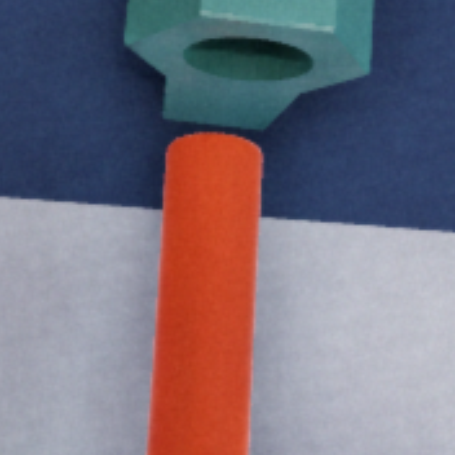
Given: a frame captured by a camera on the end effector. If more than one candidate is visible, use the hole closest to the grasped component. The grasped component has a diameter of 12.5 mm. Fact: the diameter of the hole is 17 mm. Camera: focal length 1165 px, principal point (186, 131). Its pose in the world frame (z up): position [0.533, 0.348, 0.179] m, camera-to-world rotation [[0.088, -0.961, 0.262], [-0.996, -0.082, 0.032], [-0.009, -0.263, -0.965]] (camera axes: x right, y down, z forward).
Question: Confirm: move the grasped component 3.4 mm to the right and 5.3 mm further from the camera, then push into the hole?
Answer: Not yet. That move goes the wrong way. Tilt the grasped component's rear end 5° further from the camera, pivoting on its leading end. Move the grasped component 3.4 mm to the right and 5.3 mm nearer to the camera. Then push it straight in.

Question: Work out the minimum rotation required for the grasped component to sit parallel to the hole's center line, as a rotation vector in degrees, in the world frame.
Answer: [0, -5, -1]

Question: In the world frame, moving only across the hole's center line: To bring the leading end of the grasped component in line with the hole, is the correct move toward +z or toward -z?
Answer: +z

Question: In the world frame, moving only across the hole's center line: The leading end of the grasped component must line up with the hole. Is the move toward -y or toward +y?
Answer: -y

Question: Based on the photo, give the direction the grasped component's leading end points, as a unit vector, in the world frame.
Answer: [1.00, 0.03, -0.08]

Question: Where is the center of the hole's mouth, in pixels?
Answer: (247, 60)

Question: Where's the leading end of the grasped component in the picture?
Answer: (214, 147)

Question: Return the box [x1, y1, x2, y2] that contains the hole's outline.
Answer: [182, 37, 313, 81]

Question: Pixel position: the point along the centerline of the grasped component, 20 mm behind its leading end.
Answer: (206, 297)

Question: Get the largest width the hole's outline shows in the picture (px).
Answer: 132

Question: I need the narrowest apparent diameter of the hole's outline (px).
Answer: 43

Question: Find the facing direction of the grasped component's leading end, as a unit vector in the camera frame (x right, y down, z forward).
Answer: [0.06, -0.94, 0.34]

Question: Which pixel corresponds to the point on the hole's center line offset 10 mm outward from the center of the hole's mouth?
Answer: (242, 134)

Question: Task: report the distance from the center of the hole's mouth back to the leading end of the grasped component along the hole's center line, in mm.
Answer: 10.6

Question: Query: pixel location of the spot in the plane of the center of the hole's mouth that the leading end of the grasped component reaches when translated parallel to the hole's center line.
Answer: (221, 71)
